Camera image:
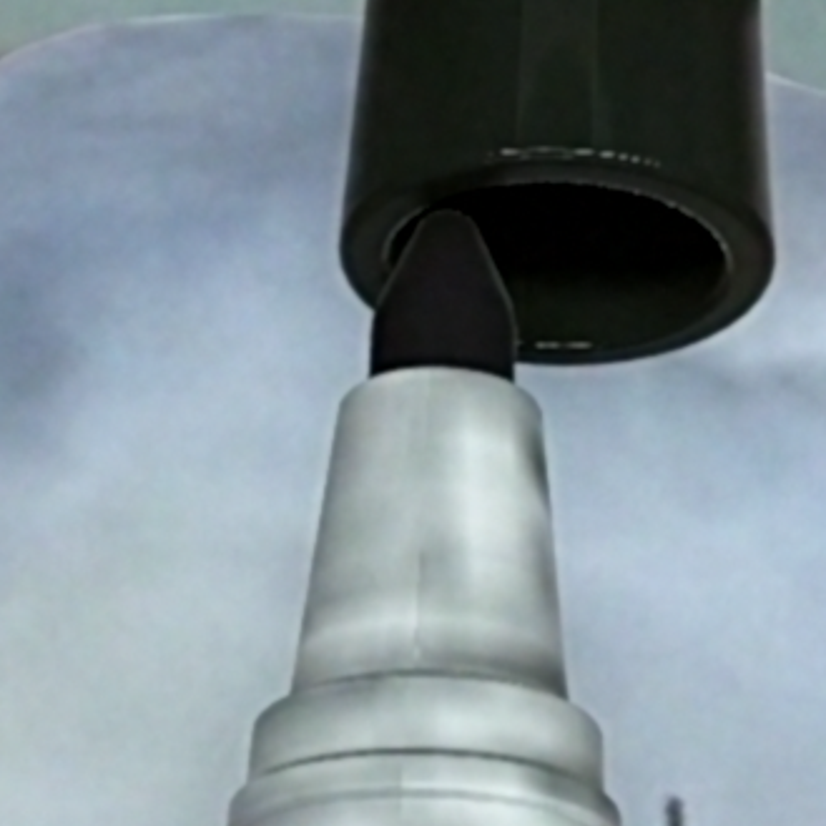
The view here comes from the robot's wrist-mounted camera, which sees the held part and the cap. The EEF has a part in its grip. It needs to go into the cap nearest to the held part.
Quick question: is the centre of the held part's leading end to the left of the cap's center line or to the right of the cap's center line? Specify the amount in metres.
0.0041 m left

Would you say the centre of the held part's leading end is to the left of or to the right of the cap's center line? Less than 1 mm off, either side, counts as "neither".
left

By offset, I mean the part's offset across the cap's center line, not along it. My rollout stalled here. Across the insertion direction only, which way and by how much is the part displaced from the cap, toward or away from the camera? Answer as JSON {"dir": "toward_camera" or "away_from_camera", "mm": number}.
{"dir": "toward_camera", "mm": 3.9}

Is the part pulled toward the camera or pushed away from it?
pulled

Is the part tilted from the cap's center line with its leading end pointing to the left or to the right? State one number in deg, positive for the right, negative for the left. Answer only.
-1

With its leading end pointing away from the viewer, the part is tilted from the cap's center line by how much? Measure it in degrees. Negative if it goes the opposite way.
-1

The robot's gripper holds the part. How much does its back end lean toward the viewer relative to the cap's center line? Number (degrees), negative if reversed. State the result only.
-1

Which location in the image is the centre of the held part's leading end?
(447, 219)

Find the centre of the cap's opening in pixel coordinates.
(556, 271)

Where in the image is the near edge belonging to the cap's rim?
(563, 184)

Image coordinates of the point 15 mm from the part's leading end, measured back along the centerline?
(433, 614)

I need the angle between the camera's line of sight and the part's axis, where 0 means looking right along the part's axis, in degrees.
61

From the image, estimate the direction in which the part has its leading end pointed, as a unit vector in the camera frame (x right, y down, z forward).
[0.00, -0.87, 0.49]

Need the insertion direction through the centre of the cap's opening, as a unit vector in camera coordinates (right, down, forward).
[0.01, -0.87, 0.50]

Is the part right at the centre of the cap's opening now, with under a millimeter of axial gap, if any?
yes

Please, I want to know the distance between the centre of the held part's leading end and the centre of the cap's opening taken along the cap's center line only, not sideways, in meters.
0.0002

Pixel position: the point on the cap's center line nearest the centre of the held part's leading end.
(556, 275)

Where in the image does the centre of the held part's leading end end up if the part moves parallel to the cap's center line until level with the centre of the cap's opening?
(447, 215)
